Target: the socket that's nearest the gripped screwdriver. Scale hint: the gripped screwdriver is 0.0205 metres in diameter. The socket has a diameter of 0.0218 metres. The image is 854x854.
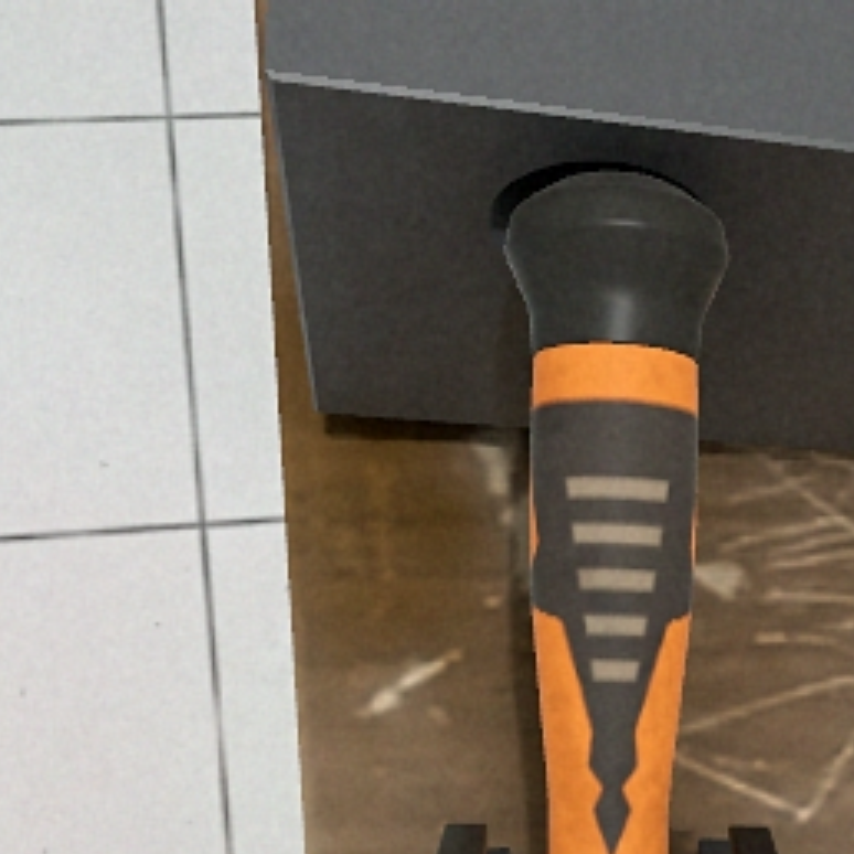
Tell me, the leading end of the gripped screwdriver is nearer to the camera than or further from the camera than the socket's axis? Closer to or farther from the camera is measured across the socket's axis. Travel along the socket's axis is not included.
nearer
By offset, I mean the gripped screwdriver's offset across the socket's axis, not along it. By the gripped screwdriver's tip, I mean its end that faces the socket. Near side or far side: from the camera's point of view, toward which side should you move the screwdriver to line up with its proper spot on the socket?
Far side
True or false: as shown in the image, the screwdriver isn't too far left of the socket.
True
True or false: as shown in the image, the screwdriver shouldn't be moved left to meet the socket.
False
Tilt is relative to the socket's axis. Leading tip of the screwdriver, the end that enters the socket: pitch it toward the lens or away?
Away
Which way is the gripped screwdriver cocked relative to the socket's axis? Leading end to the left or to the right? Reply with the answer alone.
right
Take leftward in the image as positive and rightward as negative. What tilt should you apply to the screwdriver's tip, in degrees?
2°
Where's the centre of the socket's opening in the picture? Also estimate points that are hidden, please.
(600, 229)
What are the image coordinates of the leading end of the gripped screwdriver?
(618, 181)
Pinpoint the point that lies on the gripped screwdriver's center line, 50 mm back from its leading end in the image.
(610, 727)
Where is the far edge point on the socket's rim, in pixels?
(602, 288)
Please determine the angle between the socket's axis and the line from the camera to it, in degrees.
58°
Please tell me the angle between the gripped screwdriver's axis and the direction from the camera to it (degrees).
71°
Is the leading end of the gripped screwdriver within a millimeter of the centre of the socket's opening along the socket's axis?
yes
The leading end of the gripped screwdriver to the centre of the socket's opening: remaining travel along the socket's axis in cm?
0.1 cm
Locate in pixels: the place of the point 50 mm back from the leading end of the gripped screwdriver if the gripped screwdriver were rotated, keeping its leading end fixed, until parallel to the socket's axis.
(625, 712)
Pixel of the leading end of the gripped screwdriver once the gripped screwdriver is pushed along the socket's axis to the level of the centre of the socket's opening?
(618, 173)
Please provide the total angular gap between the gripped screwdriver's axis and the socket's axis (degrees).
15°
